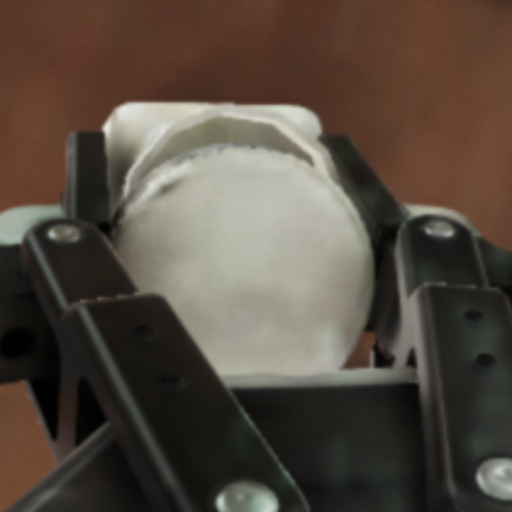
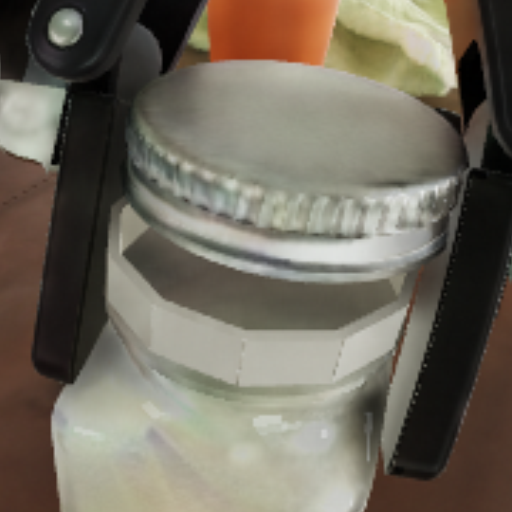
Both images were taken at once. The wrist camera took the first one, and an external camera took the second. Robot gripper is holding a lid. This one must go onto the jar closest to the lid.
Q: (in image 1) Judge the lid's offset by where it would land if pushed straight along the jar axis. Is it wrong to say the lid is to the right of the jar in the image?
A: Yes
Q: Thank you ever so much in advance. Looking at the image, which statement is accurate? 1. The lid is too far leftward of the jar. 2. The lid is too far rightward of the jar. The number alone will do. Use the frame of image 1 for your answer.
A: 1
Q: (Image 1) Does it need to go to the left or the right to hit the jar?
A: right
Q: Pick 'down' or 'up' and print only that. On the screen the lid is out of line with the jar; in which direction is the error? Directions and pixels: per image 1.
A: down
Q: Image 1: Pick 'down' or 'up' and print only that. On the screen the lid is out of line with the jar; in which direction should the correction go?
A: up
